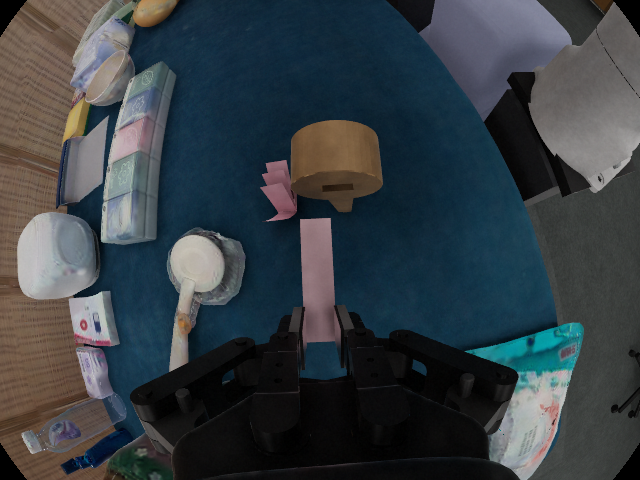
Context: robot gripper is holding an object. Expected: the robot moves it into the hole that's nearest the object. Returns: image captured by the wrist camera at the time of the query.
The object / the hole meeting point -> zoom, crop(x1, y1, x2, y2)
crop(220, 150, 400, 330)
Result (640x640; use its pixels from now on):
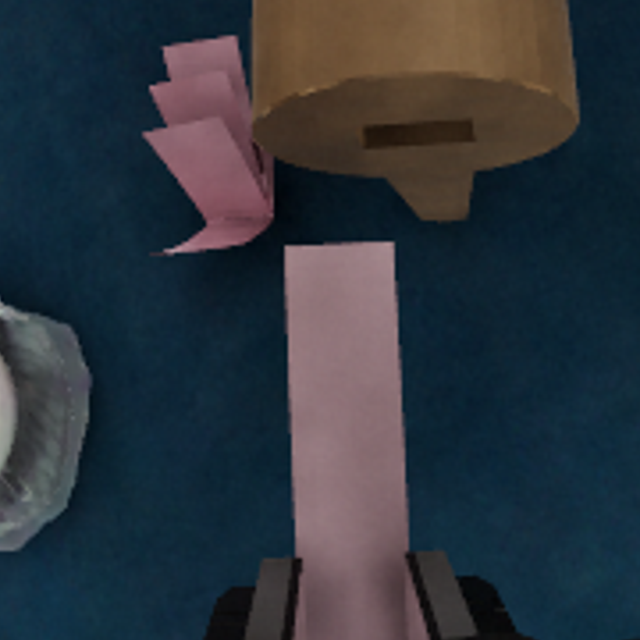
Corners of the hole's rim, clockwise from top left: (352, 127), (471, 118), (474, 141), (364, 149)
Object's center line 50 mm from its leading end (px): (351, 535)
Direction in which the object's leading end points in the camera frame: [-0.05, -0.98, 0.19]
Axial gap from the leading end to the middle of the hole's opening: 25 mm
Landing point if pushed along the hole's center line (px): (336, 122)
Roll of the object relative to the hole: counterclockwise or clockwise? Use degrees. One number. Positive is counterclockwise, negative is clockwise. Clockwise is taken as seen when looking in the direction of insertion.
-9.7
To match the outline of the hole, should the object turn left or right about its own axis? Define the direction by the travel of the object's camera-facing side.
Left
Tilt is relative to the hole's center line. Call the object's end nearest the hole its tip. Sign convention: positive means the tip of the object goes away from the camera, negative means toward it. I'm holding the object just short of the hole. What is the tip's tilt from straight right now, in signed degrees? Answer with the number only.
4.0
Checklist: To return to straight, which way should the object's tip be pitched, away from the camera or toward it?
The tip should be pitched 4.0° toward the camera.
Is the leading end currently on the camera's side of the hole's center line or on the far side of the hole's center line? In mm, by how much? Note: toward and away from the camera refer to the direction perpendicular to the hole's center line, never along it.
Hard to tell from this view: somewhere between 12 mm to the camera's side and 2 mm to the camera's side. A closer look or another angle would help.
